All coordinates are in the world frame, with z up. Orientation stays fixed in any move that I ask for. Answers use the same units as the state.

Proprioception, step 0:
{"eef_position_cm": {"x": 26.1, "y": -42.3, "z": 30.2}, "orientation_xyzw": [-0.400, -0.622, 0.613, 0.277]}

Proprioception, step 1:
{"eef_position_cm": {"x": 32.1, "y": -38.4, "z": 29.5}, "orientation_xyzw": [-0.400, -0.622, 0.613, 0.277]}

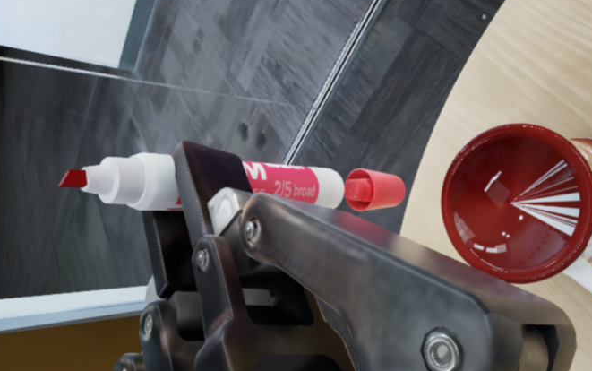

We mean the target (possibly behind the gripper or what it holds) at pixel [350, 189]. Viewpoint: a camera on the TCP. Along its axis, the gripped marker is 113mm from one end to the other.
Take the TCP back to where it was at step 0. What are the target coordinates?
{"x": 26.1, "y": -42.3, "z": 30.2}
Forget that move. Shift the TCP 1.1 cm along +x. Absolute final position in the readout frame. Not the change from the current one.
{"x": 33.2, "y": -38.4, "z": 29.5}
